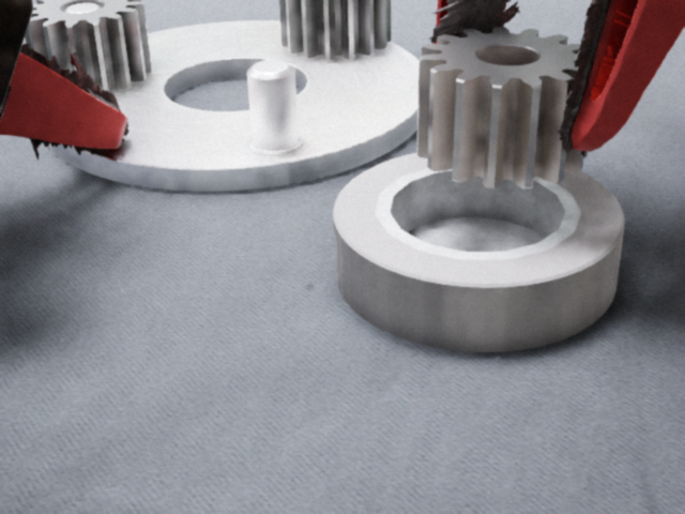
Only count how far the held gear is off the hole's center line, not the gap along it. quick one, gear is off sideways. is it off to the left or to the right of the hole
to the right
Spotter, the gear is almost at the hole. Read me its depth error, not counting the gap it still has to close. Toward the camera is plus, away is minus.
-5.3 mm
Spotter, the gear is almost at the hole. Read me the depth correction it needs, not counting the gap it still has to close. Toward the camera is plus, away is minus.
+5.3 mm
